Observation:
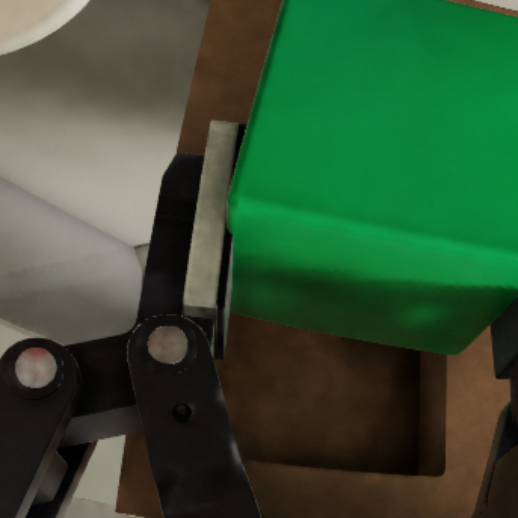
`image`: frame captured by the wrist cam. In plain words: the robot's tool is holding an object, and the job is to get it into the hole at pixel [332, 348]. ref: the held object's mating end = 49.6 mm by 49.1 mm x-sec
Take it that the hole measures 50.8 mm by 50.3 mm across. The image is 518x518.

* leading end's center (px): (360, 231)
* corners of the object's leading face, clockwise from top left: (272, 115), (476, 158), (460, 358), (223, 314)
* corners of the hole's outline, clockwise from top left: (227, 217), (448, 253), (444, 477), (195, 452)
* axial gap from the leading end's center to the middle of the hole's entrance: 4.2 mm
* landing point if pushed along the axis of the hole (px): (355, 238)
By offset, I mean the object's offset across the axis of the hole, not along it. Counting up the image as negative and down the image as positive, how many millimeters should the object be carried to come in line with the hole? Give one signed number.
+25.4 mm
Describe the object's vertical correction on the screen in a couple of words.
Move it down
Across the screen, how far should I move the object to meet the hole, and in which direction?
4.5 mm to the left
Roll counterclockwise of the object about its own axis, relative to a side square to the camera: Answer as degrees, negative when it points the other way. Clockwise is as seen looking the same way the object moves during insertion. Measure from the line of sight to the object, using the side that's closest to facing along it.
10
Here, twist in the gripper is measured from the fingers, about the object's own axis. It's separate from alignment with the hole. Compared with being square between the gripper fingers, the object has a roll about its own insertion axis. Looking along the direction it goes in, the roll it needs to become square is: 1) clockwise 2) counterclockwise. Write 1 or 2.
2
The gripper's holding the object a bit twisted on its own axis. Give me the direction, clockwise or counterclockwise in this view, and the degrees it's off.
Clockwise, 7°
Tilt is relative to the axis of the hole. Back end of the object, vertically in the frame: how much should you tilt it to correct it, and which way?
2°, down
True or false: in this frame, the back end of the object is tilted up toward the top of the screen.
True
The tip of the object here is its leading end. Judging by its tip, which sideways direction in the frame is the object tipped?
Right
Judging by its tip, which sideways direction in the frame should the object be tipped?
Left
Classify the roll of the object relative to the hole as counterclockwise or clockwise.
clockwise
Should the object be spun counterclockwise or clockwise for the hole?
Counterclockwise
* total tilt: 6°
